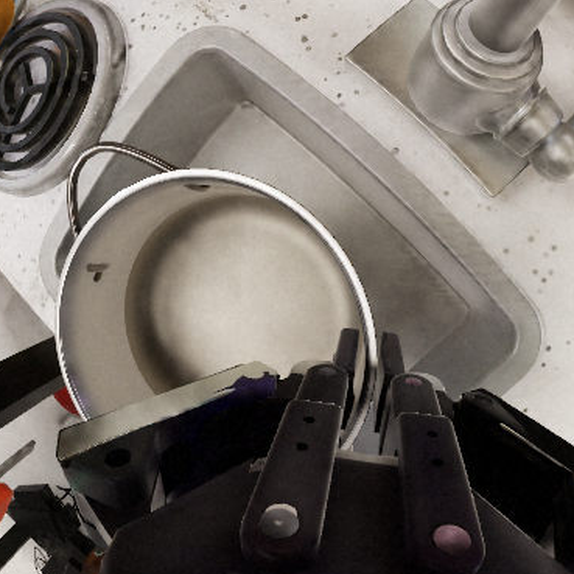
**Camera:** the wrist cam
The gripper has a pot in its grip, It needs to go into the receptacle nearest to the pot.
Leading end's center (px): [243, 317]
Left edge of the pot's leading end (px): [151, 317]
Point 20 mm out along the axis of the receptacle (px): [244, 298]
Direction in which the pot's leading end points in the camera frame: [0.12, -0.34, 0.93]
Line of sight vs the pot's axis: 22.5 degrees
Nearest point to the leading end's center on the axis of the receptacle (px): [252, 293]
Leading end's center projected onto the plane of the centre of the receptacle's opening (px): [248, 314]
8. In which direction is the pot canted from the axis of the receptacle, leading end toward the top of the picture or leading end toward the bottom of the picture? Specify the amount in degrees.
Down, 0.6 degrees
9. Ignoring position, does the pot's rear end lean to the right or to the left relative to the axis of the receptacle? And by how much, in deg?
Left, 0.4 degrees
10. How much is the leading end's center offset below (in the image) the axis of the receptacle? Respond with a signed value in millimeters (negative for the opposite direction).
+11.7
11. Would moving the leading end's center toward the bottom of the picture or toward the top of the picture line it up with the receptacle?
Up
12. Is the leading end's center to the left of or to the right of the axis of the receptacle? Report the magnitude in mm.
Left, 5.1 mm
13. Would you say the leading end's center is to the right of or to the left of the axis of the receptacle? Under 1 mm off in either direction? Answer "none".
Left
